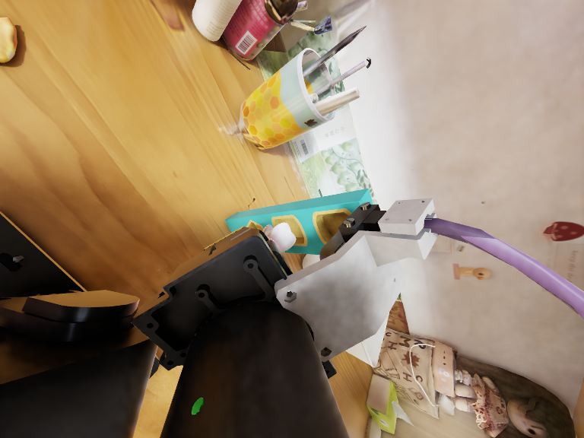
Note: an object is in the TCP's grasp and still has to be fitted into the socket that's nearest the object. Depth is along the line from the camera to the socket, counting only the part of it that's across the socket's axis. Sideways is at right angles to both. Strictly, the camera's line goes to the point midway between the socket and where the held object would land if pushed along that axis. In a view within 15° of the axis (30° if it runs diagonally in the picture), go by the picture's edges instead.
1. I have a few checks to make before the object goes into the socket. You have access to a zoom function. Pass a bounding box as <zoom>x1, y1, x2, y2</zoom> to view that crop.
<zoom>230, 190, 330, 290</zoom>
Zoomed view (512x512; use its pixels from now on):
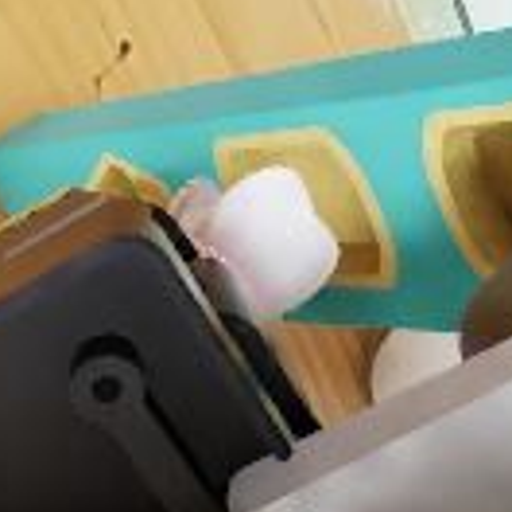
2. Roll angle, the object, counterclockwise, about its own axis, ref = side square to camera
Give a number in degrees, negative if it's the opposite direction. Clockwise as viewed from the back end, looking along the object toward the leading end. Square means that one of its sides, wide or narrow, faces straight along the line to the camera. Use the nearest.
-23.6
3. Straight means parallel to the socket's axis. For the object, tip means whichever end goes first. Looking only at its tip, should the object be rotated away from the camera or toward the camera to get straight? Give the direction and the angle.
Away from the camera, 4.9°
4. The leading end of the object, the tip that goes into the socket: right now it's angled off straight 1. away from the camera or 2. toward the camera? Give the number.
2
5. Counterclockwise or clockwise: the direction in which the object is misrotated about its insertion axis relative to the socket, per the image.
counterclockwise
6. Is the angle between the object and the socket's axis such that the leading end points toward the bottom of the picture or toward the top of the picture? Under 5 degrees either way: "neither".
neither
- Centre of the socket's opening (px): [302, 212]
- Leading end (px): [273, 213]
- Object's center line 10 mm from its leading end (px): [244, 242]
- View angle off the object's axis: 57.8 degrees
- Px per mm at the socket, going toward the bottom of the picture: 4.6
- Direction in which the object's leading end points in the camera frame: [0.58, -0.55, 0.60]
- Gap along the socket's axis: 5 mm
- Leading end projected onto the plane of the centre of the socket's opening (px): [285, 201]
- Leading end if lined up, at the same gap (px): [290, 224]
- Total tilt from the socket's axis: 5.0 degrees
